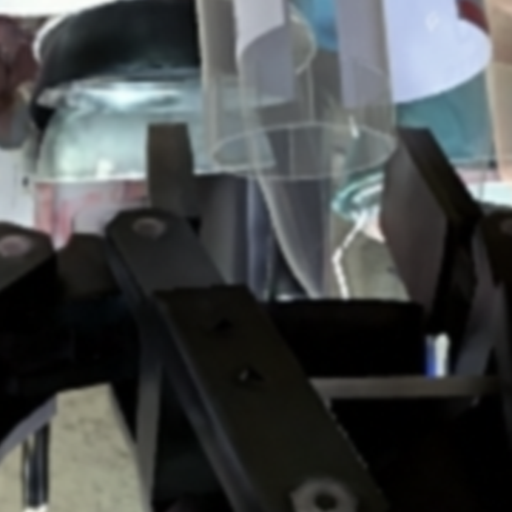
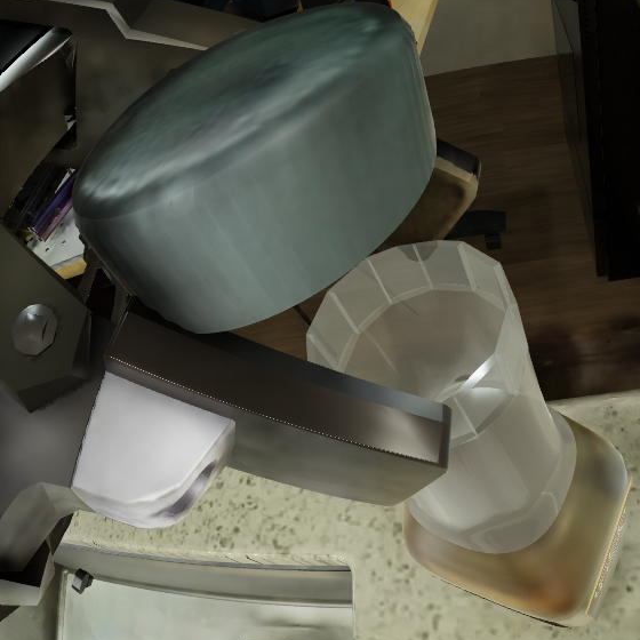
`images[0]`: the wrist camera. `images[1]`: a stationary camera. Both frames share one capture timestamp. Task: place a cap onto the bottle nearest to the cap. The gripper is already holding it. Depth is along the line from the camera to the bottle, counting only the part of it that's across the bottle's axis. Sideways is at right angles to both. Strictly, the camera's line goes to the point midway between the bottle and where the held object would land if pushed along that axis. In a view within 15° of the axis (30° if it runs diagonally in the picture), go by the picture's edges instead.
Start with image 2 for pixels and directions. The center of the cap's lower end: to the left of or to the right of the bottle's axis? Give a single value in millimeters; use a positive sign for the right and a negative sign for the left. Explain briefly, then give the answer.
Leading end at [273, 192], bottle at [404, 320]
Gap along the axis ≈ 29.2 mm
Pushed straight on, it lands at [361, 335]
Its miss has a component of 44.9 px to the left
Scale that way ≈ 6.35 px/mm
Offset = 44.9 / 6.35 = 7.1 mm
Answer: -7.1
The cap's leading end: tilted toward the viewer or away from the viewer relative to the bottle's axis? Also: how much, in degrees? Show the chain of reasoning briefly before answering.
Leading end at [273, 192]
10 mm back along its center line: [239, 123]
If it were straight, that would be at [237, 123]
The difference has a component of 0.9 px toward the viewer
At about 3.04 px/mm, that's 0.9 / 3.04 = 0.3 mm
Its rear end leans asin(0.3 / 10) = 2° that way, so its leading end points away from the viewer
Answer: Away, 2°
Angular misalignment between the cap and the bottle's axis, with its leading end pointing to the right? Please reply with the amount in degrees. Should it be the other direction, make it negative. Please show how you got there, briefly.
Leading end at [273, 192]
10 mm back along its center line: [239, 123]
If it were straight, that would be at [237, 123]
The difference has a component of 1.6 px to the right
At about 9.15 px/mm, that's 1.6 / 9.15 = 0.2 mm
Its rear end leans asin(0.2 / 10) = 1° that way, so its leading end points to the left
Answer: -1
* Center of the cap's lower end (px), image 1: [303, 311]
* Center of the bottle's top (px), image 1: [301, 154]
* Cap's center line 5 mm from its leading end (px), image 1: [303, 341]
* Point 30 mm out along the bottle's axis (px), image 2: [326, 164]
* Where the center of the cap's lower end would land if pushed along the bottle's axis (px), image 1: [296, 142]
